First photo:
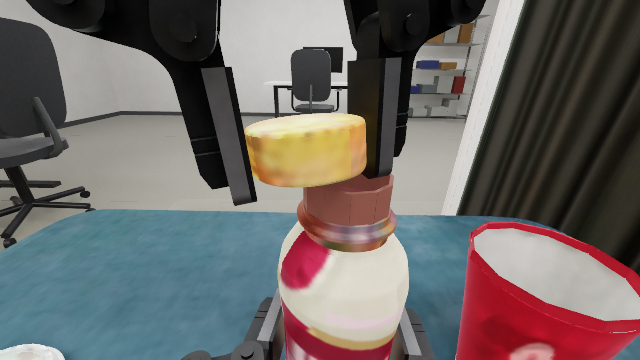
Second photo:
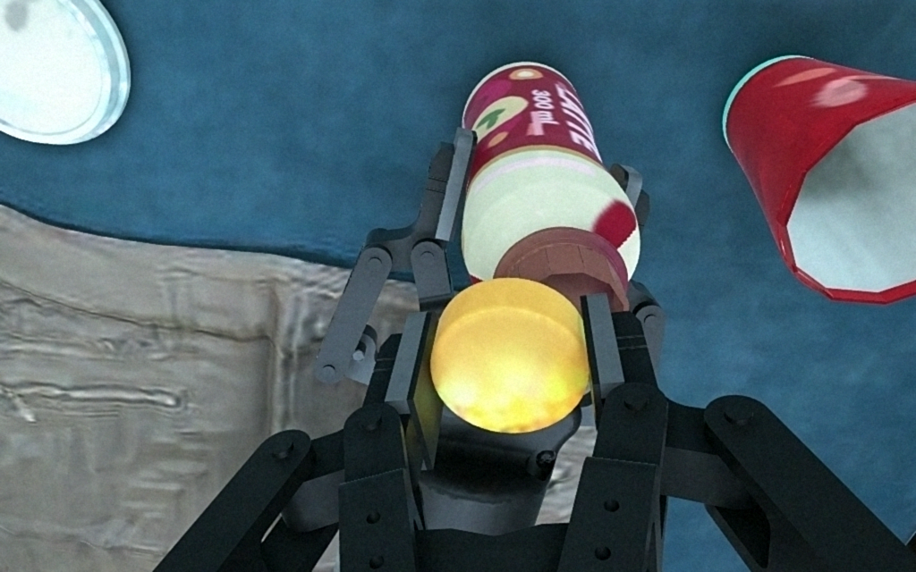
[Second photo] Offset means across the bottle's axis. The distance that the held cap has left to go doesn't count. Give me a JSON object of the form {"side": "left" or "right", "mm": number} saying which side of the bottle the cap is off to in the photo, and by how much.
{"side": "left", "mm": 15}
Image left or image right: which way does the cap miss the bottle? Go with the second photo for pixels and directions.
Image left
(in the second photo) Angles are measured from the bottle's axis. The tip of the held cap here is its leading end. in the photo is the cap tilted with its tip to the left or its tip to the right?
right
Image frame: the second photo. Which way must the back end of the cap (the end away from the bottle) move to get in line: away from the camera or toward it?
Away from the camera
